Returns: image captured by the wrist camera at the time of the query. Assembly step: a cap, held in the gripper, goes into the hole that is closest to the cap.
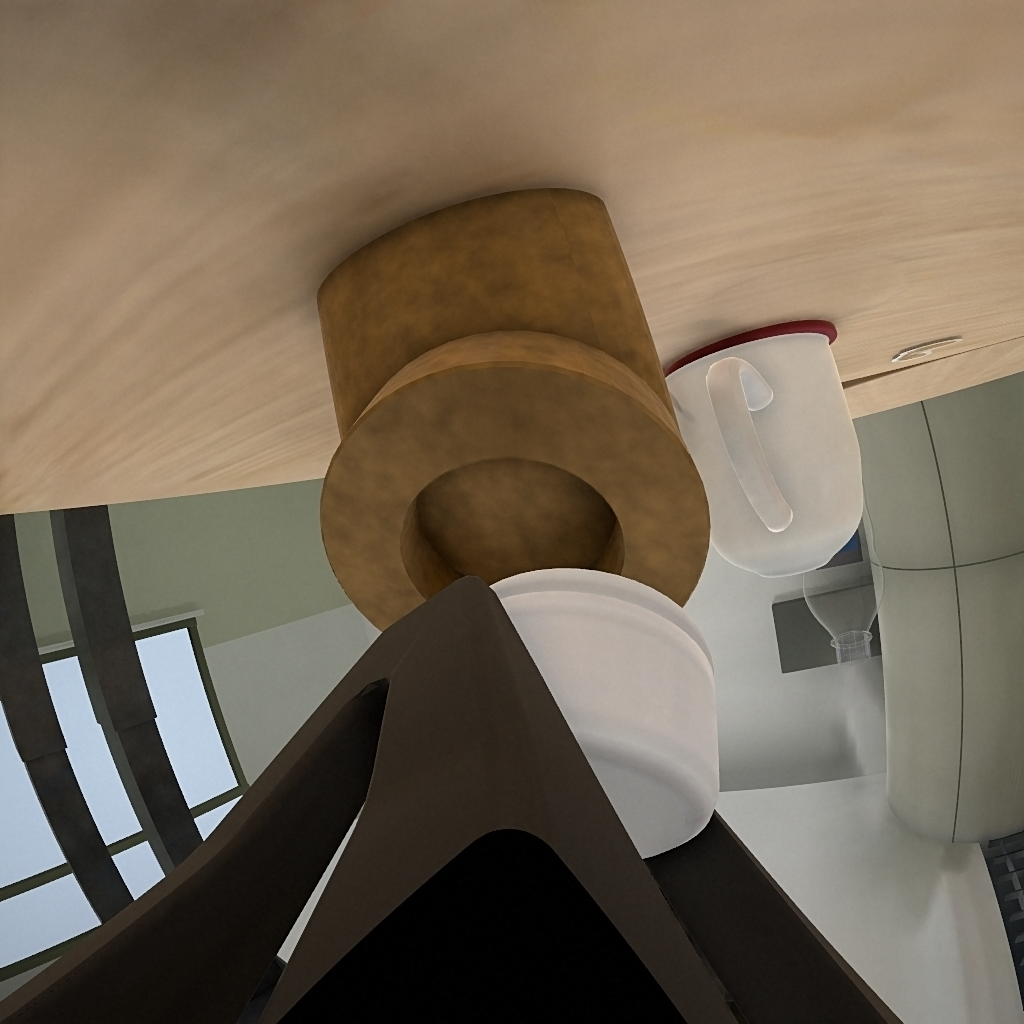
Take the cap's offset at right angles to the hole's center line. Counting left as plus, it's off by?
-9.8 mm

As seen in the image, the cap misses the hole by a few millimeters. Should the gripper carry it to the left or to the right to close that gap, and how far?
To the left, 9.8 mm

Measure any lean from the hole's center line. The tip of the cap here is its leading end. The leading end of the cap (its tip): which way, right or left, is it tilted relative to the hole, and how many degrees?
Right, 9°

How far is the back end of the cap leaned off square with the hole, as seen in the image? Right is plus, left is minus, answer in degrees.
-9°
